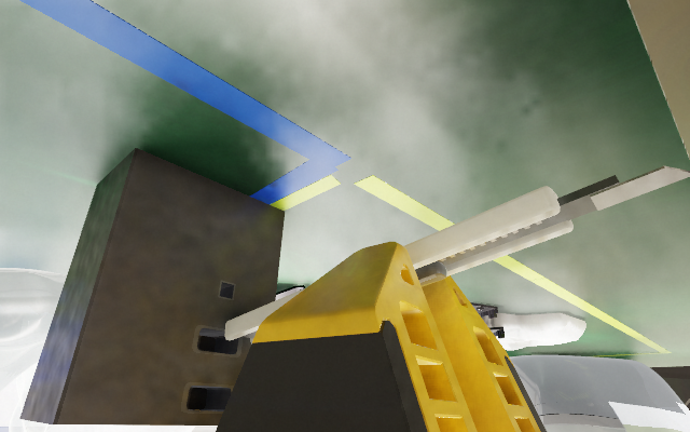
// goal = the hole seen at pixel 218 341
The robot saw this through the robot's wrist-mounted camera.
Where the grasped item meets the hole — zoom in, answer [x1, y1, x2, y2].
[170, 280, 290, 400]
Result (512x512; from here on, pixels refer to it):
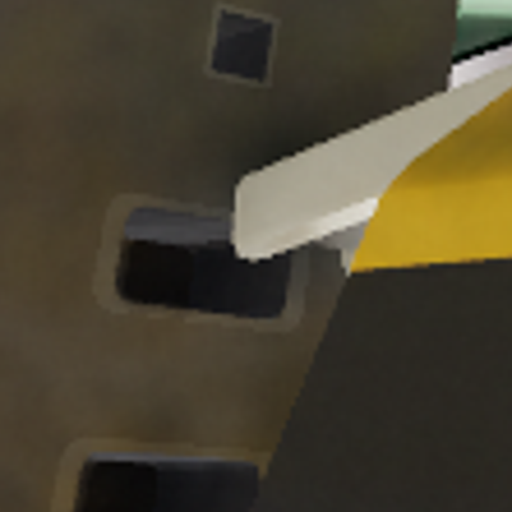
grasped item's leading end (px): (299, 232)
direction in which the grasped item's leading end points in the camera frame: [-0.77, 0.39, 0.50]
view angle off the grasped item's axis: 41°
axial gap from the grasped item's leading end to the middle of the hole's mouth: 2 mm
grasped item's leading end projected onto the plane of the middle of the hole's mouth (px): (286, 235)
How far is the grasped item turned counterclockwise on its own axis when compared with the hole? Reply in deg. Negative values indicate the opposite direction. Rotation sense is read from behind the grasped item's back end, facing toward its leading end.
0
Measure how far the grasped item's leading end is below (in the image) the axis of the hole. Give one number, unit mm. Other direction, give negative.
-1
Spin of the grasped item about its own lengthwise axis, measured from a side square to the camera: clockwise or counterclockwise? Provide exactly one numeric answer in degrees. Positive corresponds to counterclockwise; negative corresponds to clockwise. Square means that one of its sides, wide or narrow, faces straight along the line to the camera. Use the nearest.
-26
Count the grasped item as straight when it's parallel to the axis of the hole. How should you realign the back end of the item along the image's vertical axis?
Tilt it down
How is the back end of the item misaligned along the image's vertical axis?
Tilted up
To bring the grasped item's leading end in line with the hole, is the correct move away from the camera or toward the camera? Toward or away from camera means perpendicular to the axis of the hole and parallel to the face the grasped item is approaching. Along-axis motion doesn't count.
toward
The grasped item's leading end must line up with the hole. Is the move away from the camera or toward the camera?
toward
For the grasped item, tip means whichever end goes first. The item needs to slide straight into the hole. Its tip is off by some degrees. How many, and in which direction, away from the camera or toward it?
8 degrees, toward the camera.
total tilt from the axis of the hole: 11°
